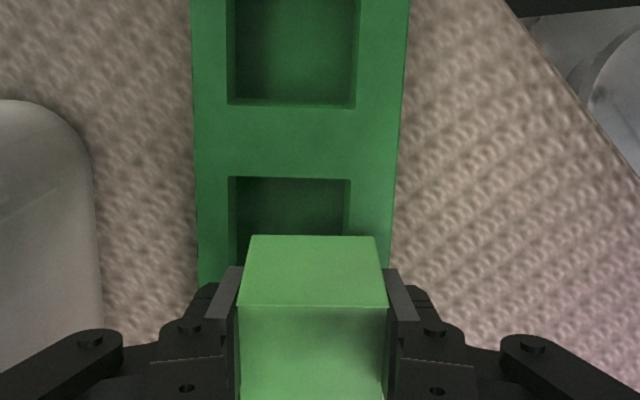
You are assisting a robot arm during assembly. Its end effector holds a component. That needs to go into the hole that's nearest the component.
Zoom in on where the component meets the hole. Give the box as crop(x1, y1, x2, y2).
crop(160, 110, 450, 400)
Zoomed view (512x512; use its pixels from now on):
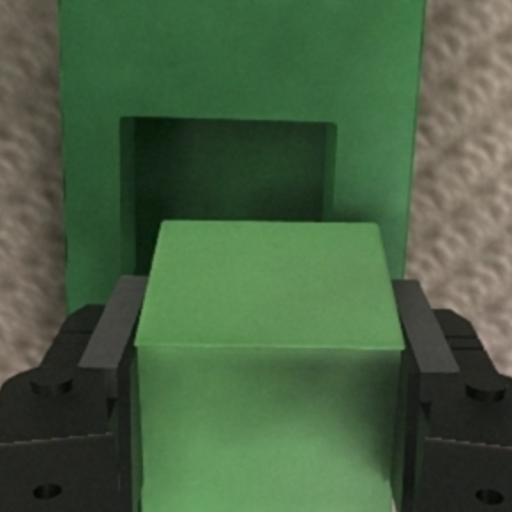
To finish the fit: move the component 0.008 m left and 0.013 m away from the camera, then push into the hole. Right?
No. That move goes the wrong way. Swing the component's rear end 7° toward the camera, pivoting on its leading end. Move the component 0.008 m left and 0.013 m toward the camera. Then push it straight in.
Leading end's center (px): [268, 311]
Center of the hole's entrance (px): [226, 221]
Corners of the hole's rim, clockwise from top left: [119, 115], [337, 122], [326, 320], [121, 315]
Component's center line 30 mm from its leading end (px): [268, 426]
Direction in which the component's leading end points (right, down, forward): [-0.01, -0.41, 0.91]
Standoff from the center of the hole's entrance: 0.009 m
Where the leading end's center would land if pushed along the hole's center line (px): [267, 290]
